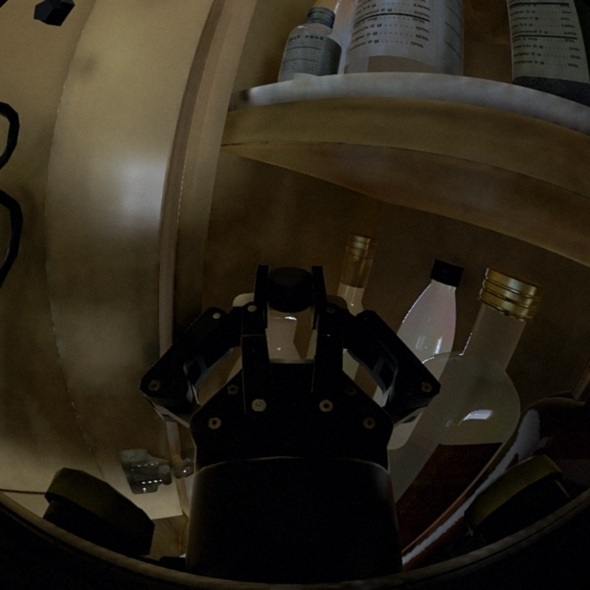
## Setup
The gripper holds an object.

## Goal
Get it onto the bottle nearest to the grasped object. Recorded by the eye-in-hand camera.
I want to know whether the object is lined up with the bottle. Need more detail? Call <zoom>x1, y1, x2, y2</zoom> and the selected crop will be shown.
<zoom>230, 260, 330, 360</zoom>
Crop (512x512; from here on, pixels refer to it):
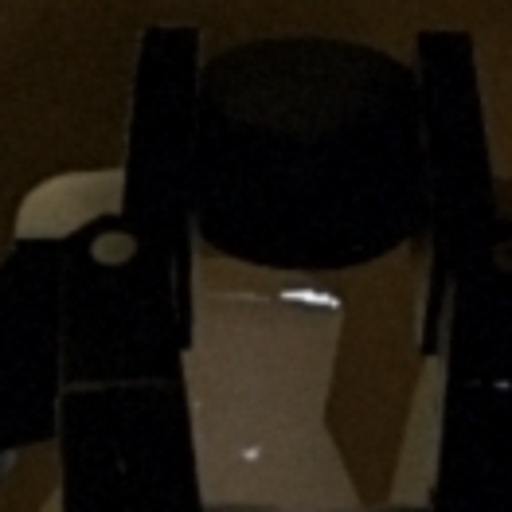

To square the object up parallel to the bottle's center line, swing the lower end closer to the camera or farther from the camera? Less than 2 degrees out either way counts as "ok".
Closer

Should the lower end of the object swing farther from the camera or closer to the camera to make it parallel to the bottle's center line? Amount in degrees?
Closer, 11 degrees

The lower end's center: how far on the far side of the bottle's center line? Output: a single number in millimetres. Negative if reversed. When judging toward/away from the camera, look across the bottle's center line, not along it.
0

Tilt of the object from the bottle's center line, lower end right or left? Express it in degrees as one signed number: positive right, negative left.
8

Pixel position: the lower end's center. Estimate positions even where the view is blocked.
(302, 211)

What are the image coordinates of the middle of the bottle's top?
(251, 296)

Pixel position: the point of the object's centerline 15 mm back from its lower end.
(305, 108)

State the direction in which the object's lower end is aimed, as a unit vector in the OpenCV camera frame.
[-0.04, 0.87, 0.49]

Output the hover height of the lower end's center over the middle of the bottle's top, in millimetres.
13 mm

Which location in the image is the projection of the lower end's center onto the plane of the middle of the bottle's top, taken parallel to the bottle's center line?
(286, 301)
